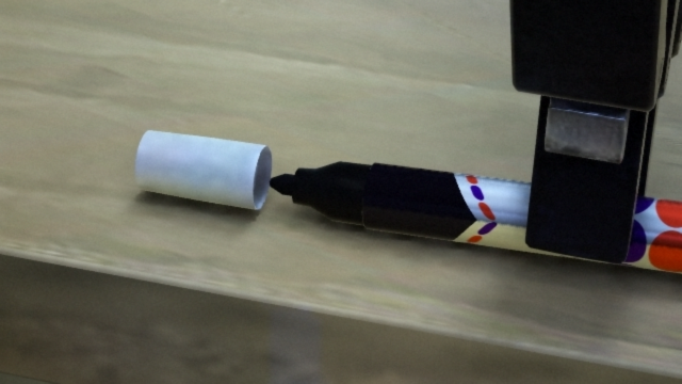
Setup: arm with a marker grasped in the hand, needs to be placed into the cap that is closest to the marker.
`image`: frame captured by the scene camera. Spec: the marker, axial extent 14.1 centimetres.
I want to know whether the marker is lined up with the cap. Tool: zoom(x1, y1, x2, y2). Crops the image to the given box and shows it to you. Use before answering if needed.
zoom(180, 120, 350, 290)
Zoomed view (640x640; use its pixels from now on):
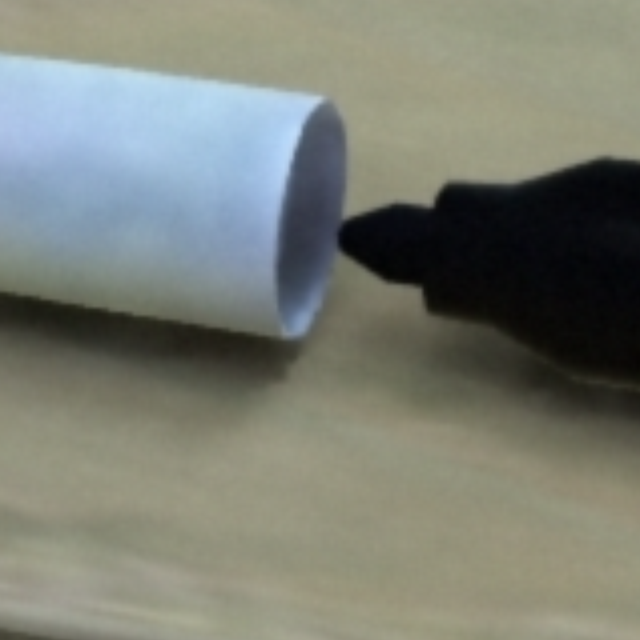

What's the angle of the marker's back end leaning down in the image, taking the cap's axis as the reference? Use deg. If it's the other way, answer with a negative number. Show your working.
Leading end at [337, 234]
10 mm back along its center line: [500, 256]
If it were straight, that would be at [501, 259]
The difference has a component of 3.0 px up in the image
At about 17.02 px/mm, that's 3.0 / 17.02 = 0.2 mm
Its back end leans asin(0.2 / 10) = 1° that way, so its leading end points down in the image
So: -1
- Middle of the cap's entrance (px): [311, 218]
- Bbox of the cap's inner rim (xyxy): [275, 101, 346, 336]
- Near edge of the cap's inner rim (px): [280, 213]
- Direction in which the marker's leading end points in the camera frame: [-0.96, -0.13, 0.23]
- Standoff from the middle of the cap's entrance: 0.9 mm
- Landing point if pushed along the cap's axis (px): [322, 232]
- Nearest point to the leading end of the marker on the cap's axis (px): [326, 221]
